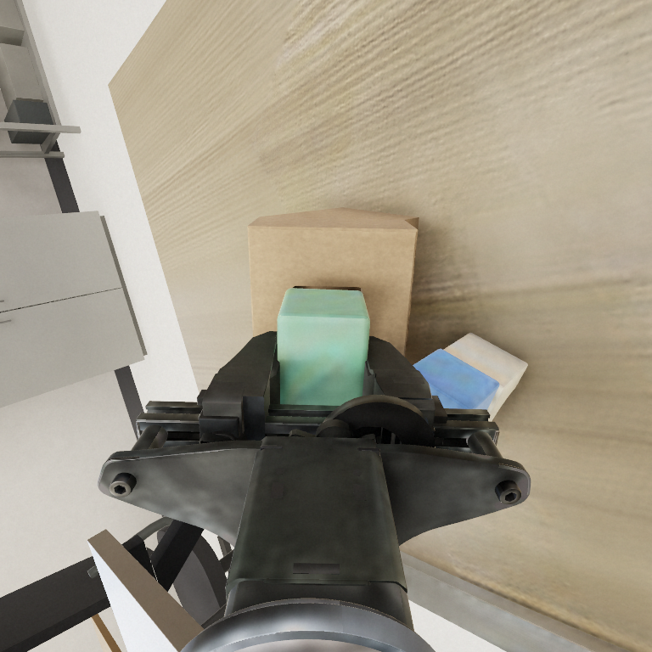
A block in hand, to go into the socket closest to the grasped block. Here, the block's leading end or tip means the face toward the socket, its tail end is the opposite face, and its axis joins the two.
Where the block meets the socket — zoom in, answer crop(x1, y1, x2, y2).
crop(200, 220, 470, 490)
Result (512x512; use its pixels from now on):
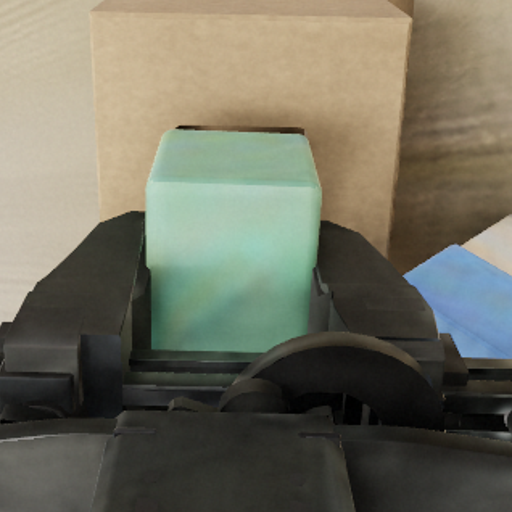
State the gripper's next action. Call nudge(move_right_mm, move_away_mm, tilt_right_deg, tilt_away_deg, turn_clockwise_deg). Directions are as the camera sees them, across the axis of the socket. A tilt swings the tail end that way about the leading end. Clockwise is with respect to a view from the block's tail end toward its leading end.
nudge(1.6, 4.1, 0, 0, -1)
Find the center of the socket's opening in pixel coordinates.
(238, 248)
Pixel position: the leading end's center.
(231, 262)
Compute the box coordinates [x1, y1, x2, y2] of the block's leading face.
[161, 126, 310, 379]
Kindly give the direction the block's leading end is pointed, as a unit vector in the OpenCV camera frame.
[0.01, -0.37, 0.93]
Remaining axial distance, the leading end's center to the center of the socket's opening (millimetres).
15.4 mm
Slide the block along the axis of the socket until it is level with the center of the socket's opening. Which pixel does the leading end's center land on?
(231, 232)
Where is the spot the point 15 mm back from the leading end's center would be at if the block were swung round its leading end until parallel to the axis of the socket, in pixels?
(229, 296)
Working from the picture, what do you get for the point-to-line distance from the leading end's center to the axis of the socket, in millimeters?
4.4
